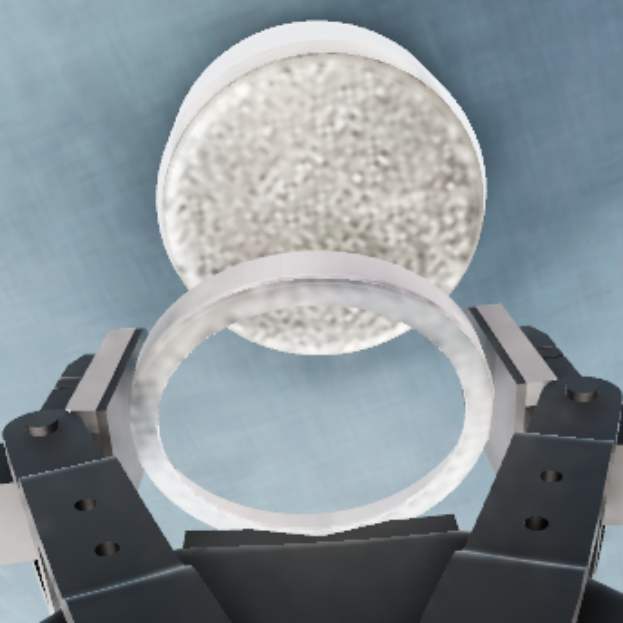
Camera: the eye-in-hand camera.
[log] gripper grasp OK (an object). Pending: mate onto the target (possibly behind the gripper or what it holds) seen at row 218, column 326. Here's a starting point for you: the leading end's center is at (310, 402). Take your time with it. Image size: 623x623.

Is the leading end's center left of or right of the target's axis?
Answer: Left
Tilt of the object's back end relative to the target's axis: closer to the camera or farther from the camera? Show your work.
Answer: If it were straight, the object would be seen about 36° from end-on
It's seen about 41° from end-on
Its back end leans 41 - 36 = 5° farther from the camera, so its leading end points closer to the camera
Final answer: Farther
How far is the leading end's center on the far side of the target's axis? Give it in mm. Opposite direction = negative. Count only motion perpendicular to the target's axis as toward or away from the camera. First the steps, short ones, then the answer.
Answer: Leading end at (310, 402), target at (326, 218)
Gap along the axis ≈ 9.5 mm
Pushed straight on, it lands at (308, 373)
Its miss has a component of 150.9 px farther from the camera
Scale that way ≈ 4.95 px/mm
Offset = 150.9 / 4.95 = 30.5 mm
Final answer: 30.5
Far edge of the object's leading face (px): (327, 516)
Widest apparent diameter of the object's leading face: 353 px
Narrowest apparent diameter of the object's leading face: 265 px
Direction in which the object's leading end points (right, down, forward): [0.02, -0.41, 0.91]
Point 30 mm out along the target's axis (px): (342, 302)
